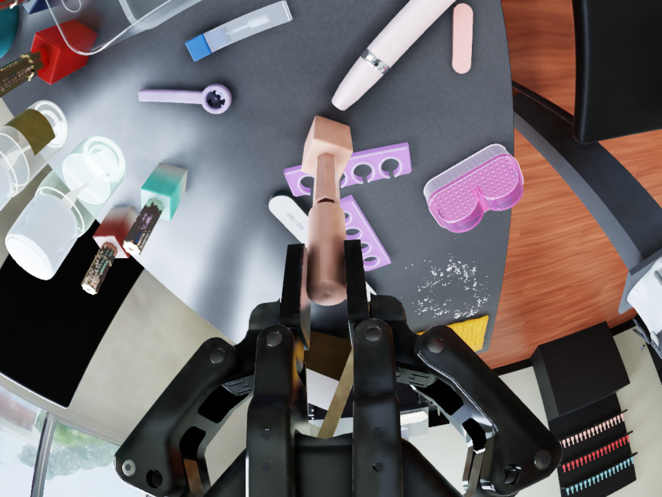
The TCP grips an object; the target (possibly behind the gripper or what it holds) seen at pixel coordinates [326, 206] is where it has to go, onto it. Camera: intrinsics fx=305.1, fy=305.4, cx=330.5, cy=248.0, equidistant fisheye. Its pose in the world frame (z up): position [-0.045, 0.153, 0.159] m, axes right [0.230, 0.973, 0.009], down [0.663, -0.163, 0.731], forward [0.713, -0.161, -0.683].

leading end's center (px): [326, 216]
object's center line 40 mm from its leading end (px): [327, 280]
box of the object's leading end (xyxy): [308, 201, 344, 229]
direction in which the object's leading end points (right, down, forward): [-0.02, -0.71, 0.70]
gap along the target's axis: 5 mm
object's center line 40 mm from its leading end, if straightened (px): [326, 281]
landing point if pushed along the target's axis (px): [326, 210]

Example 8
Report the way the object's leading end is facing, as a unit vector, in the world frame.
[0.02, -0.02, -1.00]

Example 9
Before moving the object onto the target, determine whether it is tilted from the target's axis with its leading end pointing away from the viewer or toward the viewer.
away

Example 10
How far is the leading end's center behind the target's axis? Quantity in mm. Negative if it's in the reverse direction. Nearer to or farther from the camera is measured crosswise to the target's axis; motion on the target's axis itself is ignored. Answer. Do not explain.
2

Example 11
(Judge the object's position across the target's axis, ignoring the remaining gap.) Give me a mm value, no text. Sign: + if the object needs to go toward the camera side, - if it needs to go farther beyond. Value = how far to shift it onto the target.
2

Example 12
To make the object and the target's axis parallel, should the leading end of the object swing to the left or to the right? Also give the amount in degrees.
right, 0.6 degrees

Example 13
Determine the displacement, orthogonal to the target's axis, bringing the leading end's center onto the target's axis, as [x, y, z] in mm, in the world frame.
[-2.3, 0.5, 0.0]

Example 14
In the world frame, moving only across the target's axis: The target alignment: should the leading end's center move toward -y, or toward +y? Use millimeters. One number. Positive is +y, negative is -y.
0
